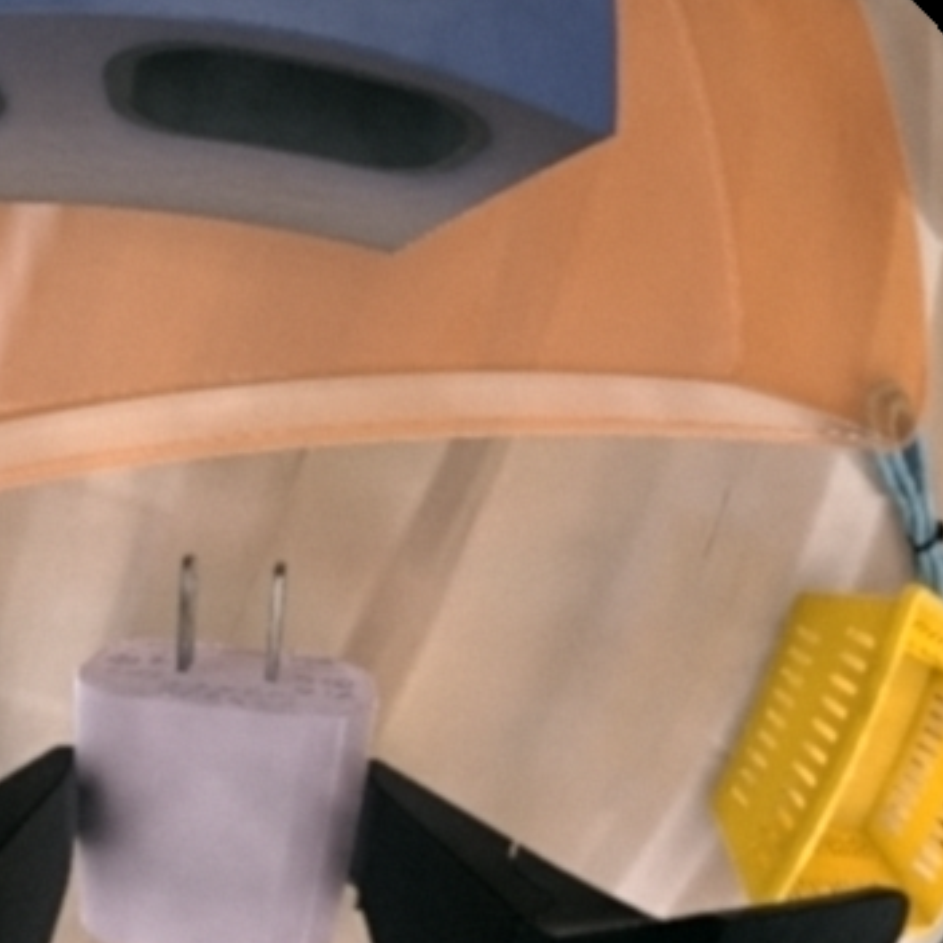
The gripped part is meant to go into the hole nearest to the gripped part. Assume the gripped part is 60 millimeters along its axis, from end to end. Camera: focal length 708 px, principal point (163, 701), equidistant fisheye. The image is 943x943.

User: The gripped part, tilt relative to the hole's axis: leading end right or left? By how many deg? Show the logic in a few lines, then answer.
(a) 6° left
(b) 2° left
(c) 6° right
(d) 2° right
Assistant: Leading end at (235, 557)
50 mm back along its center line: (213, 865)
If it were straight, that would be at (185, 852)
The difference has a component of 30.0 px right
At about 6.03 px/mm, that's 30.0 / 6.03 = 5.0 mm
Its rear end leans asin(5.0 / 50) = 6° that way, so its leading end points left
Answer: a

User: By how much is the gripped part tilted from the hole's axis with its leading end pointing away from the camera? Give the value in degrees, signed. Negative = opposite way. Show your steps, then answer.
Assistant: If it were straight, the gripped part would be seen about 102° from end-on
It's seen about 98° from end-on
Its rear end leans 102 - 98 = 4° toward the camera, so its leading end points away from the camera
Answer: 4

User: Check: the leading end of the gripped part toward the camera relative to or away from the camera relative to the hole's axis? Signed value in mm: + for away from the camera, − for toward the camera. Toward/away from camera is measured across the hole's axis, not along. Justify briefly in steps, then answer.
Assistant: Leading end at (235, 557), hole at (294, 112)
Gap along the axis ≈ 64.1 mm
Pushed straight in, it lands at (300, 114)
Its miss has a component of 0.8 px away from the camera
Scale that way ≈ 2.77 px/mm
Offset = 0.8 / 2.77 = 0.3 mm
Answer: 0.3

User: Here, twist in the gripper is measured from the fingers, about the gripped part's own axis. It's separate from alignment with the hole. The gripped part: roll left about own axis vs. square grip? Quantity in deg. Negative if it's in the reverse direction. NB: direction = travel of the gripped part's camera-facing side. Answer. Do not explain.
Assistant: 11
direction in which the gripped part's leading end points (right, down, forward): [0.04, -0.94, -0.35]
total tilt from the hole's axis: 7°
